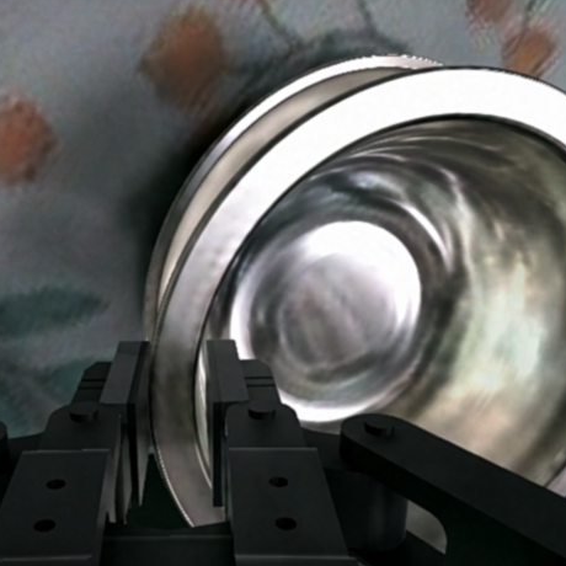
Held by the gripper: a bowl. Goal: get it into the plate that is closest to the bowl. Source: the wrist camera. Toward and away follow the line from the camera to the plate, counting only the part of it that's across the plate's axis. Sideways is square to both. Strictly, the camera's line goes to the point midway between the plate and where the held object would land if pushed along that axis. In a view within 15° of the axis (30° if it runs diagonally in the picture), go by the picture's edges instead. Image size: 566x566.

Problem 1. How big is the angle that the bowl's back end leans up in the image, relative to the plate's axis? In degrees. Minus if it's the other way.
1.4
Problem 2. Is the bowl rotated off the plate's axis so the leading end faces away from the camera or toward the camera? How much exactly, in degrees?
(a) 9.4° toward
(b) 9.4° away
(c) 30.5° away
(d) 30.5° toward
b
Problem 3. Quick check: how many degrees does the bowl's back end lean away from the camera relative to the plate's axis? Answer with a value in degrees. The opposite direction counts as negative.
-9.4
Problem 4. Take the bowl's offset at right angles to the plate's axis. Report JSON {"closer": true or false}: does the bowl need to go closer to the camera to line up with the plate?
{"closer": false}
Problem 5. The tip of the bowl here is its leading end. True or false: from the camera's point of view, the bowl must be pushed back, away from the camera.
True
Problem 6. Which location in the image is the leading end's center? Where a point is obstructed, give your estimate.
(336, 313)
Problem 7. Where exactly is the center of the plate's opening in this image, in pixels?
(352, 292)
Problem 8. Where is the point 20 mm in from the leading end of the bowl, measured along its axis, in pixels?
(370, 335)
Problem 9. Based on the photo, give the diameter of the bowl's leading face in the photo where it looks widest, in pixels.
243 px
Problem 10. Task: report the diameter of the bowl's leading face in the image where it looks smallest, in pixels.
203 px
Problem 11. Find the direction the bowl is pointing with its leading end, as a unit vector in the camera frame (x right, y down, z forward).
[-0.25, -0.34, 0.91]
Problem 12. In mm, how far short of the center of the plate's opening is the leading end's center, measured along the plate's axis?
11 mm
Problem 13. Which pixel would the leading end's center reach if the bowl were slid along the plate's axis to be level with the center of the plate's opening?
(315, 299)
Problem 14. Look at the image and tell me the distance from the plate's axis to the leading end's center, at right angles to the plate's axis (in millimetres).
14 mm
